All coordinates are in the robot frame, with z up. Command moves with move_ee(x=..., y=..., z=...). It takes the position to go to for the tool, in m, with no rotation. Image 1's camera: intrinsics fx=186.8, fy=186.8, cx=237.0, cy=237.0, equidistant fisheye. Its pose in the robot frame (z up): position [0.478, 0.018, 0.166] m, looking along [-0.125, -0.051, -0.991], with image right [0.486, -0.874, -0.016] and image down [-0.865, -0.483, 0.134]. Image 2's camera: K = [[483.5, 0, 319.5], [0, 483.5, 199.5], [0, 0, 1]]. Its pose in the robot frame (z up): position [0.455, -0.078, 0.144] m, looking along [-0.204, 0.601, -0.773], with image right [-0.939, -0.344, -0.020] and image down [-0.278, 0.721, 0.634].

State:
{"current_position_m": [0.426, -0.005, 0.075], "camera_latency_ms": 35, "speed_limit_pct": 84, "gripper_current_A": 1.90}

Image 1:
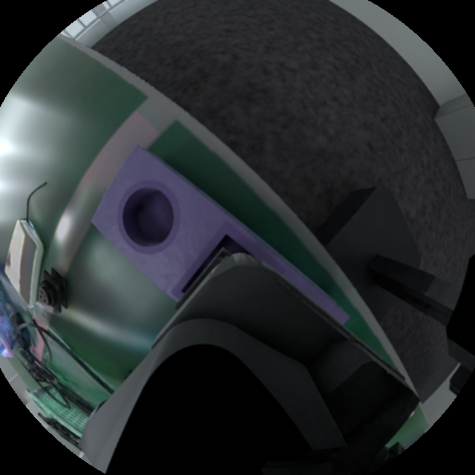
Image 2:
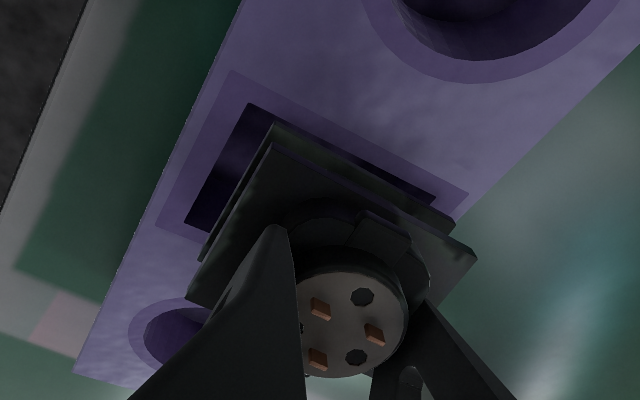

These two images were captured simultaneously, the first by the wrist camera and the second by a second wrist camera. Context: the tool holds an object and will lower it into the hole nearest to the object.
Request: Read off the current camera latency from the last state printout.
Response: 35 ms
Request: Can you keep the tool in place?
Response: move_ee(x=0.426, y=-0.005, z=0.075)
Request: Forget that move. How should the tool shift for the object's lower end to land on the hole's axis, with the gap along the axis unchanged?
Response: move_ee(x=0.431, y=-0.005, z=0.075)
